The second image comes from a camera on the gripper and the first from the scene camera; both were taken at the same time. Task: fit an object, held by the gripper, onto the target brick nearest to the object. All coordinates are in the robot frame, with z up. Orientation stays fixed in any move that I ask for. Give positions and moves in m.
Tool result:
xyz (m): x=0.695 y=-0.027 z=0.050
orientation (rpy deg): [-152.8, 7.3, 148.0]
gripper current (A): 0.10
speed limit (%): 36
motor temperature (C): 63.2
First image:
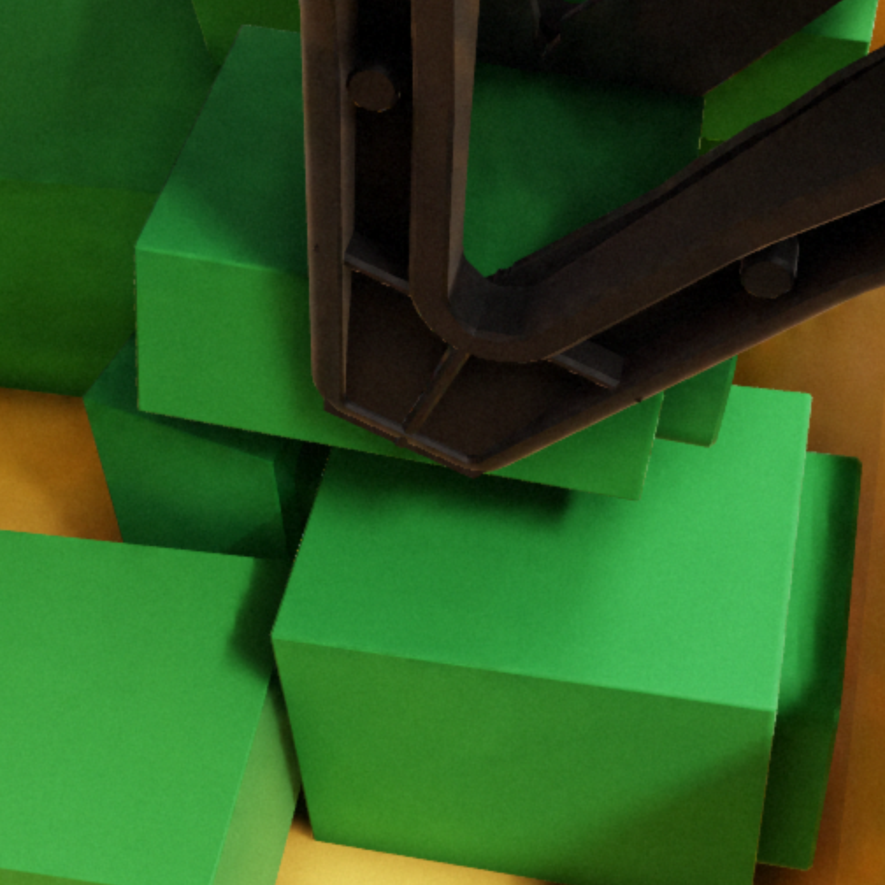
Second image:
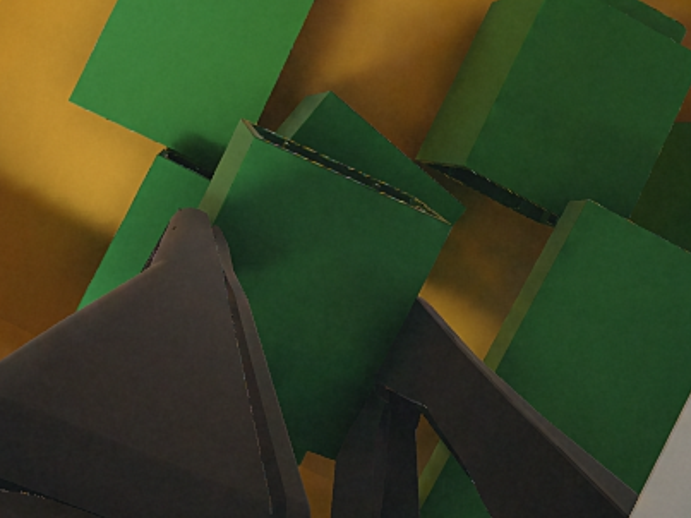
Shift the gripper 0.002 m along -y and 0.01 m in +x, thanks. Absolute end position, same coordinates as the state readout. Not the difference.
x=0.705 y=-0.029 z=0.050
